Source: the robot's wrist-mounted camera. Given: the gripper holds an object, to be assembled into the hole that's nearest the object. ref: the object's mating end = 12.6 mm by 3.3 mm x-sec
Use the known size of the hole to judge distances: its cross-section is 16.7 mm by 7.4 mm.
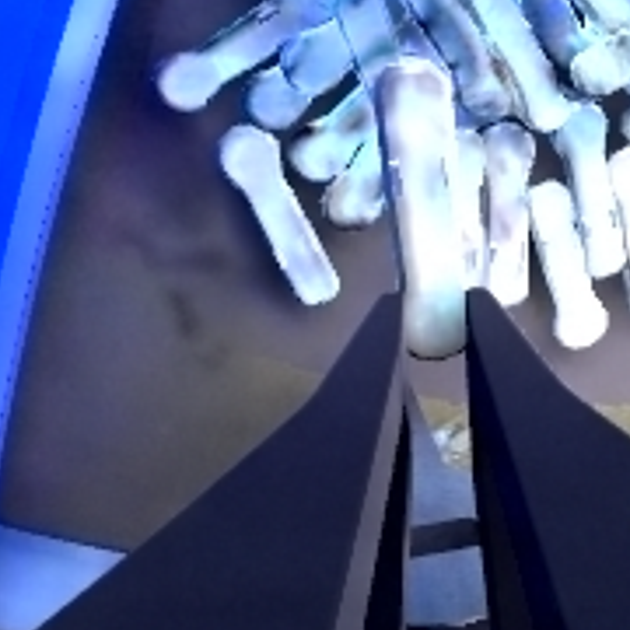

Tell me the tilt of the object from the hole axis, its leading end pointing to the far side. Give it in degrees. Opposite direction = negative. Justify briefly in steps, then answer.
If it were straight, the object would be seen about 60° from end-on
It's seen about 61° from end-on
Its back end leans 61 - 60 = 1° to the far side, so its leading end points to the near side
Final answer: -1
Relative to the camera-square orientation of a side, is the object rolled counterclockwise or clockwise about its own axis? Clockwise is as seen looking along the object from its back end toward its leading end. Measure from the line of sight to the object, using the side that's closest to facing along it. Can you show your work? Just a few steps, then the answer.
Across its leading end, its midline runs from [411, 363] to [467, 354]
Square to the camera, that would run from [411, 361] to [467, 356]
So it's rolled about 6° counterclockwise
Final answer: Counterclockwise
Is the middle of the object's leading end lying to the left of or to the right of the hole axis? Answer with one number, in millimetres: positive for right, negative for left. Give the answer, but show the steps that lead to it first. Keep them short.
Leading end at [439, 359], hole at [430, 539]
Gap along the axis ≈ 32.1 mm
Pushed straight in, it lands at [457, 534]
Its miss has a component of 27.0 px right
Scale that way ≈ 6.55 px/mm
Offset = 27.0 / 6.55 = 4.1 mm
Final answer: +4.1
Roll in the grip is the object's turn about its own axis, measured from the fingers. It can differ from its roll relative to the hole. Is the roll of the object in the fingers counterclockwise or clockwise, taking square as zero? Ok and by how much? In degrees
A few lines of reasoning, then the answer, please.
Across its leading end, its midline runs from [411, 363] to [467, 354]
Square in the fingers, that would run from [411, 361] to [467, 356]
So it's rolled about 8° counterclockwise
Final answer: 8° counterclockwise
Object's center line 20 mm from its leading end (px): [425, 223]
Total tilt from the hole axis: 1°
